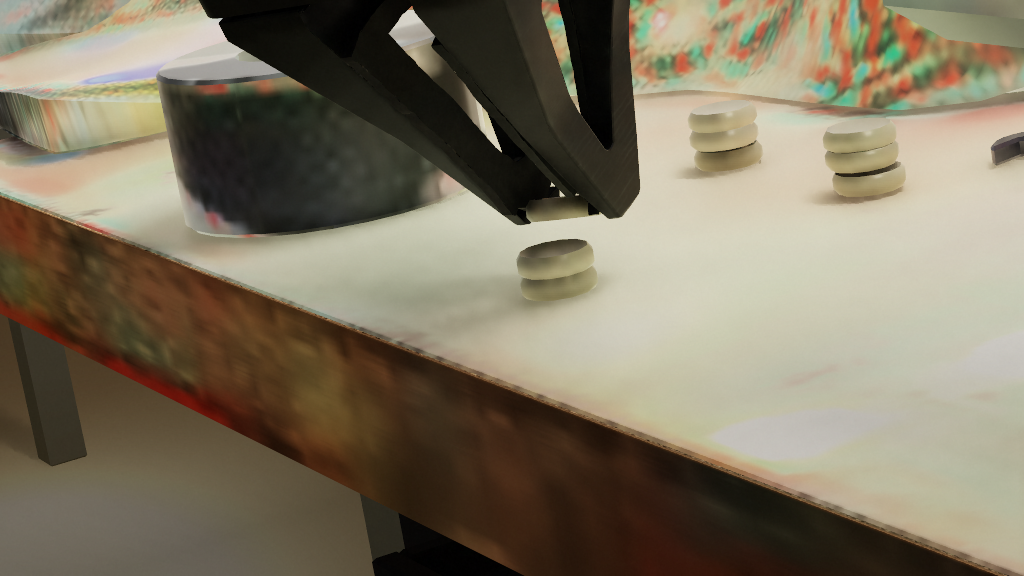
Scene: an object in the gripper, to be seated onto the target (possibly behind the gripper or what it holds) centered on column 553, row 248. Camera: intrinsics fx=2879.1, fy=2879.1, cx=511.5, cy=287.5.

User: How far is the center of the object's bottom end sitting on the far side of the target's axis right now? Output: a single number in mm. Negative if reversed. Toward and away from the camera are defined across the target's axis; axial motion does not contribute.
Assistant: 6
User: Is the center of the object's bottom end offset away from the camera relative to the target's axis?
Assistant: yes
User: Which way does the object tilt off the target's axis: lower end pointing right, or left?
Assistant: left
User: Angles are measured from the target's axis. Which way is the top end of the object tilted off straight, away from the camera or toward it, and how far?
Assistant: Away from the camera, 11 degrees
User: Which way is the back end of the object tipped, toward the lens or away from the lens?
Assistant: Away from the lens
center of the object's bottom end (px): [566, 218]
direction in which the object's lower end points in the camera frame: [0.11, 0.99, 0.04]
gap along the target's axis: 4 mm
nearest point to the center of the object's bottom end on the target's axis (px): [550, 228]
